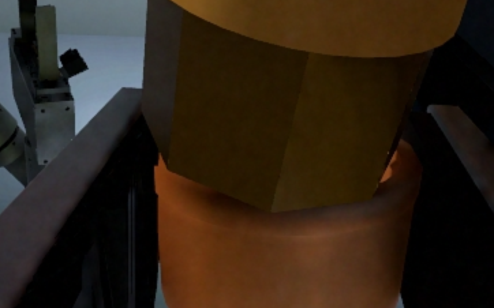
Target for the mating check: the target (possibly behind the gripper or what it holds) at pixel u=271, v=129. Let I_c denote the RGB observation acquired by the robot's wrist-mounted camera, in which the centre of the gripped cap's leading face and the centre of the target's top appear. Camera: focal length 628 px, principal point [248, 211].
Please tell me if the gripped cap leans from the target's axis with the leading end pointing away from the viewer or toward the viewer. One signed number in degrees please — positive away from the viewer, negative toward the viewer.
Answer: 14.4
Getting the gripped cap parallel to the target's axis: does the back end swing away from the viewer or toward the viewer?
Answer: away
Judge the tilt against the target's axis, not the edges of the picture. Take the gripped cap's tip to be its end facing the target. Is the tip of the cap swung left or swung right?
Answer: It's swung left.
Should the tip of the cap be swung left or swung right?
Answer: It should be swung right.
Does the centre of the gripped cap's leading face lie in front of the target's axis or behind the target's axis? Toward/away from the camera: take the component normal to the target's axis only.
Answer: behind
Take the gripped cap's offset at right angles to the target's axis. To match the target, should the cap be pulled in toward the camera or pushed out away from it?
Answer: Pulled in
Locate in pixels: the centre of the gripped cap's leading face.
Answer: [285, 150]
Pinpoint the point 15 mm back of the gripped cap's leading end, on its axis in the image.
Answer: [280, 263]
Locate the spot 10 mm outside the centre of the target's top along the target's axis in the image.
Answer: [254, 205]
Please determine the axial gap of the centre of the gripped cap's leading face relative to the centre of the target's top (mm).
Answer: 7 mm
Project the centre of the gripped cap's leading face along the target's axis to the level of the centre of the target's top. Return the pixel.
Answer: [298, 98]
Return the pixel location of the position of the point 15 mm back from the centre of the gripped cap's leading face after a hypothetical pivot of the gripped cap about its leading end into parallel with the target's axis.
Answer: [262, 243]
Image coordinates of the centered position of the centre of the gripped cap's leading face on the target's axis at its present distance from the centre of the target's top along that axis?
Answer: [259, 184]
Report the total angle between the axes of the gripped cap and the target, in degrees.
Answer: 17.7°
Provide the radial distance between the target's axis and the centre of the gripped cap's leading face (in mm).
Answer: 8 mm
